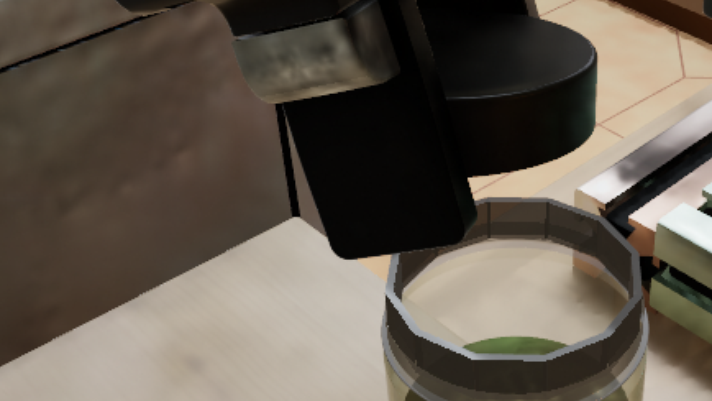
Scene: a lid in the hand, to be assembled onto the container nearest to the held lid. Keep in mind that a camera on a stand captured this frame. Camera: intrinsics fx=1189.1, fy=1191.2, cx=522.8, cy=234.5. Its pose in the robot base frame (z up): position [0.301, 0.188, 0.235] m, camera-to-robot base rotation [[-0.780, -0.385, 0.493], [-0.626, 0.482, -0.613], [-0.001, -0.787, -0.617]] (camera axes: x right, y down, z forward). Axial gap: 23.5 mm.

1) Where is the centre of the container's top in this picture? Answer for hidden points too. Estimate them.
(513, 272)
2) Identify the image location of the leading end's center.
(443, 120)
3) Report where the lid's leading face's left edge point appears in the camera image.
(290, 120)
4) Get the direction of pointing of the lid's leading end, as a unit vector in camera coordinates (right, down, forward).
[-0.02, 0.90, 0.43]
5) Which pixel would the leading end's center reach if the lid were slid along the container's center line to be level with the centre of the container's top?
(449, 232)
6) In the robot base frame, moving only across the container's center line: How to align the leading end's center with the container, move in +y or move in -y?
+y
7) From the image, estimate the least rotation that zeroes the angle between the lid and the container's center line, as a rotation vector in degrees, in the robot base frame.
[-10, -7, 0]
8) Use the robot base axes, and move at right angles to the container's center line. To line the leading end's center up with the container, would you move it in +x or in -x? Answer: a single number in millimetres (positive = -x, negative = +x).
16.1
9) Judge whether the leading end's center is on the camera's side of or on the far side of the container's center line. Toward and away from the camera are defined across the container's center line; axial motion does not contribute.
Far side
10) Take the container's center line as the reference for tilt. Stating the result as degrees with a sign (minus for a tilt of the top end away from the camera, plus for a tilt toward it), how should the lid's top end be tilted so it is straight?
+12°
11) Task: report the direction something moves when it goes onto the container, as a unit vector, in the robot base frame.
[0.00, 0.00, -1.00]
